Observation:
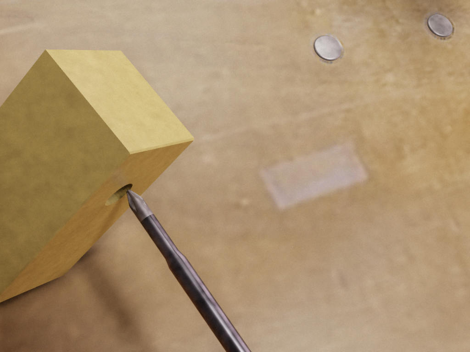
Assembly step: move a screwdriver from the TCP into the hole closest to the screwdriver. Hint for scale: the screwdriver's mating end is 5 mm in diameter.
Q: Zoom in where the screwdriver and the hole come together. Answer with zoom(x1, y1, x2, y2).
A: zoom(80, 170, 220, 310)
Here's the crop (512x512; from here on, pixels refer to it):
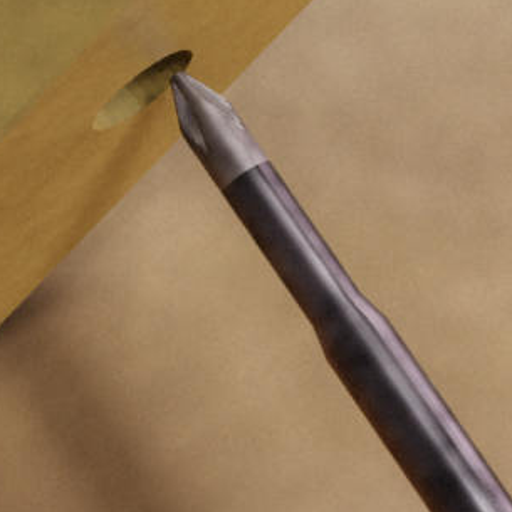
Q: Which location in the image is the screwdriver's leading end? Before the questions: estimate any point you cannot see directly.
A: (176, 75)
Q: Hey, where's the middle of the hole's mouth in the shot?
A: (143, 90)
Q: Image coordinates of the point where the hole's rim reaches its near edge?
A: (133, 78)
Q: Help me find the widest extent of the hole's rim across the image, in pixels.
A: 124
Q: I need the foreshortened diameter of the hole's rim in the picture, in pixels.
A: 30
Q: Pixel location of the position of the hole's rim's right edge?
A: (192, 51)
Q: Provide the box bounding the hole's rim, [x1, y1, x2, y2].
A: [92, 49, 192, 130]
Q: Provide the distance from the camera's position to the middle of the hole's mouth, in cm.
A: 23.7 cm
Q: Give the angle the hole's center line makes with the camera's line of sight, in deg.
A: 76
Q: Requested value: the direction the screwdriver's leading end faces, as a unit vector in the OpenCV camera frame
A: [-0.58, -0.79, 0.19]
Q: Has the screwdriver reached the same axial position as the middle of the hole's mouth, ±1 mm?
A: yes
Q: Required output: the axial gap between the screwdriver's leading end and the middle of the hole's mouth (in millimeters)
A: 0.8
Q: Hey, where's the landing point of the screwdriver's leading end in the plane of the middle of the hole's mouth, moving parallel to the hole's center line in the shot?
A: (170, 69)
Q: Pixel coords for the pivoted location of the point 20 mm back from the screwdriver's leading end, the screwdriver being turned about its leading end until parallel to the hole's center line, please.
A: (319, 253)
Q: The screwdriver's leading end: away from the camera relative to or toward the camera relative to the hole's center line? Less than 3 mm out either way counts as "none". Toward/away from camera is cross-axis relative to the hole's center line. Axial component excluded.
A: none
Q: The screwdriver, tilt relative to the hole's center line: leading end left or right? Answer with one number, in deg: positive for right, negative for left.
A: 4
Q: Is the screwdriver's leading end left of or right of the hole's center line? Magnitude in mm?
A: 3.0 mm right
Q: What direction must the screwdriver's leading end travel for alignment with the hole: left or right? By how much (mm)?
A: 3.0 mm left
